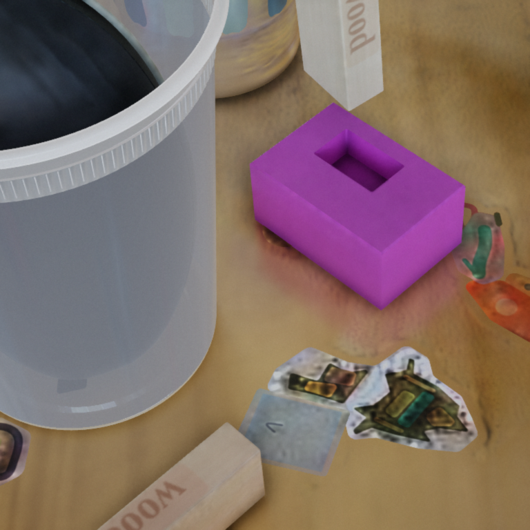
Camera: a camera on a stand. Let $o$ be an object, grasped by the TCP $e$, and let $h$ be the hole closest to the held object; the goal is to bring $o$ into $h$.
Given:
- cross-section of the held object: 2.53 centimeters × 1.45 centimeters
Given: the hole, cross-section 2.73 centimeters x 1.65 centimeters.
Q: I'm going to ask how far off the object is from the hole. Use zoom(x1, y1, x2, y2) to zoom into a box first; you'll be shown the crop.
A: zoom(220, 0, 510, 290)
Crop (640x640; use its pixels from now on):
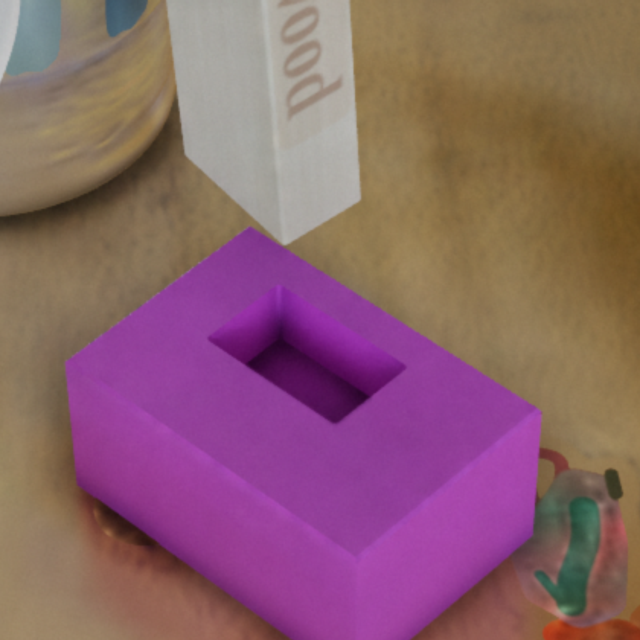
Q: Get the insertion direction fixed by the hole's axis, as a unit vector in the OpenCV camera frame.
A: [0.06, 0.65, 0.76]
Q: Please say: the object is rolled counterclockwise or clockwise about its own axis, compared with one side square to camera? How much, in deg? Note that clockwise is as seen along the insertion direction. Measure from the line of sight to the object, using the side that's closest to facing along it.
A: 33° counterclockwise
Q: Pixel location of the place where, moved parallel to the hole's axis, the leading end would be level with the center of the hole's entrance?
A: x=275, y=311
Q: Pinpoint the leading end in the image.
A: x=272, y=178
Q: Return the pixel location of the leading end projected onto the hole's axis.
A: x=304, y=219
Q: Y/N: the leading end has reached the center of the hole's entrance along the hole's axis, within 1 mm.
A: no
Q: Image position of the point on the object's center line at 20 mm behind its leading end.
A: x=263, y=79
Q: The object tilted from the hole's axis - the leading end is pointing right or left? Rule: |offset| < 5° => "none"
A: none
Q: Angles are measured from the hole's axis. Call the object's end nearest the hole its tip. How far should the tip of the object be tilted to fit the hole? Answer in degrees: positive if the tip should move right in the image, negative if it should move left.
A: -3°
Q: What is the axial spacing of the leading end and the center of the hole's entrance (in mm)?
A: 28
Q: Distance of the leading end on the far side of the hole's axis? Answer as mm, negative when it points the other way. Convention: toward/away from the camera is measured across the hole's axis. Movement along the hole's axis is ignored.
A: 9
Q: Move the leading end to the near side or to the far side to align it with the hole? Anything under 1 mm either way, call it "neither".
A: near side
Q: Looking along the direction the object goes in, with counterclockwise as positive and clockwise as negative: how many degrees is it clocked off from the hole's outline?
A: -10°
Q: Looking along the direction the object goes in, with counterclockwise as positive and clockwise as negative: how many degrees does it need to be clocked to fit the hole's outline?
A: 10°
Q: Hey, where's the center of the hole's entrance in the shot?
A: x=306, y=352
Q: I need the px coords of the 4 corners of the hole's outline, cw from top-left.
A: x=205, y=338, x=278, y=283, x=408, y=366, x=335, y=425
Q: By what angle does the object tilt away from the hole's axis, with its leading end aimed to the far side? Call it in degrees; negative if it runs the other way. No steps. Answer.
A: 3
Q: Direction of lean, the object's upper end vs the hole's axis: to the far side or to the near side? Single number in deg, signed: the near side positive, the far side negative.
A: 3
